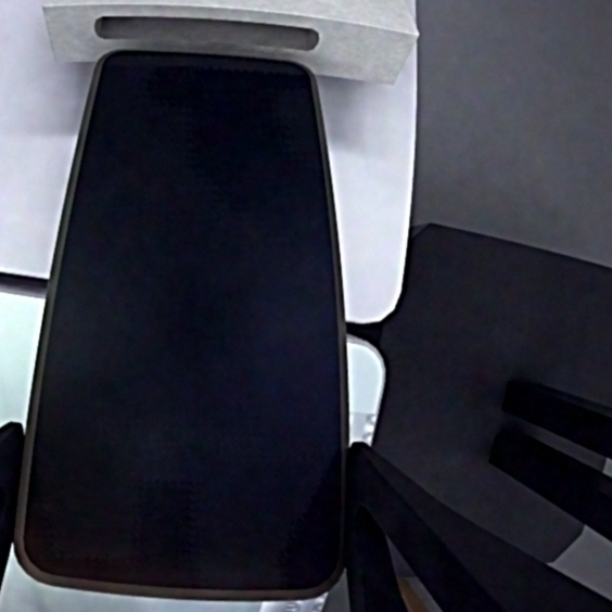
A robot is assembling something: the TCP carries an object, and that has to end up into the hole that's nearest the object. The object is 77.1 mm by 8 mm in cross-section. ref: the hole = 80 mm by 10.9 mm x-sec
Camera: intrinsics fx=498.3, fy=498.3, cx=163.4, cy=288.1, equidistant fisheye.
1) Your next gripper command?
Swing the object's tail end 3.0° away from the camera, pivoting on its leading end. Shift the object 0.007 m toward the camera. Then guide it straight in.
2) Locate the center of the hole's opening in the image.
[207, 30]
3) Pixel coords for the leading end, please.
[206, 57]
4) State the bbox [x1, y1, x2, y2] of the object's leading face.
[111, 46, 302, 72]
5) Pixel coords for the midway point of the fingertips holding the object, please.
[185, 457]
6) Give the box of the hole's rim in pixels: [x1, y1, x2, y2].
[92, 16, 322, 51]
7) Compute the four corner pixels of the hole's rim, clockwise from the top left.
[92, 16], [322, 30], [315, 51], [96, 39]
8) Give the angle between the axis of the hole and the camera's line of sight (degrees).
39.4°
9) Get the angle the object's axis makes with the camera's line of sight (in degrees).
39.5°
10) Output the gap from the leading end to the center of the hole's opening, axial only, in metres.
0.006 m
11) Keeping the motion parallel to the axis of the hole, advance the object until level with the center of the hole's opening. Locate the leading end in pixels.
[206, 45]
